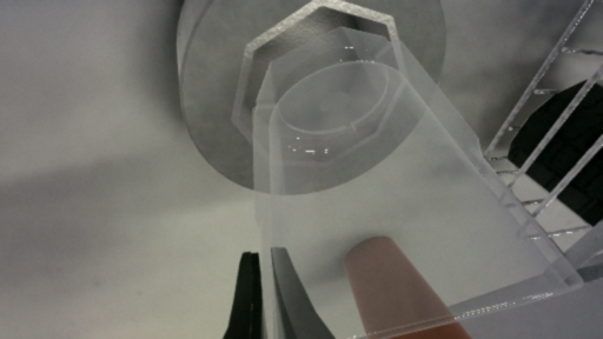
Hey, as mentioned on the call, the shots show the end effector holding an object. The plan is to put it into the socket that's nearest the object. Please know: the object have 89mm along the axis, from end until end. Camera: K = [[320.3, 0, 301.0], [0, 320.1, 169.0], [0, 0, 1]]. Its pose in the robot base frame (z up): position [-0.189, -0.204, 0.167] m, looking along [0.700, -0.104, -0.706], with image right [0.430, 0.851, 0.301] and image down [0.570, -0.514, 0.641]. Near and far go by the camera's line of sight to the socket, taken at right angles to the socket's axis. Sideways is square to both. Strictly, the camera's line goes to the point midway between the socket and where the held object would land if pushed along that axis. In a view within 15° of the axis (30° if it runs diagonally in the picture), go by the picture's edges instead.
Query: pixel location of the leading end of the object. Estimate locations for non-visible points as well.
x=332, y=95
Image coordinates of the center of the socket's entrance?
x=324, y=98
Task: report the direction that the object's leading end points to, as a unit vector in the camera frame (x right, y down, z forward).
[-0.21, -0.86, 0.47]
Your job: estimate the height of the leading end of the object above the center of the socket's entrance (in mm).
11.0 mm
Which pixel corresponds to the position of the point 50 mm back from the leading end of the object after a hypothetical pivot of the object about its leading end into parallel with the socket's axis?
x=392, y=173
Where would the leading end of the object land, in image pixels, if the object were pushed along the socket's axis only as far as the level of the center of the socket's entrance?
x=322, y=83
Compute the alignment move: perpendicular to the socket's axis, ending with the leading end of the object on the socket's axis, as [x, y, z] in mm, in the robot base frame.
[7.3, -2.5, 0.0]
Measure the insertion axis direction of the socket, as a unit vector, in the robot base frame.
[0.00, 0.00, -1.00]
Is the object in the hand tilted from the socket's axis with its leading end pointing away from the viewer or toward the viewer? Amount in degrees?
toward, 13°
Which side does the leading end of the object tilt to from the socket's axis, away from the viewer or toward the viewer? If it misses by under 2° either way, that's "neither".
toward
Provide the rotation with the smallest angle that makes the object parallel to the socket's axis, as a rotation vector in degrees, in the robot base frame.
[-12, -14, 0]
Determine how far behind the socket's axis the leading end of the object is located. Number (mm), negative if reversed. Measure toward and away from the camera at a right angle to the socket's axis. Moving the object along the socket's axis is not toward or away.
-6.9
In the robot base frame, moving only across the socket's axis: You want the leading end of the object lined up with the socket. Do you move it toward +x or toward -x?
+x
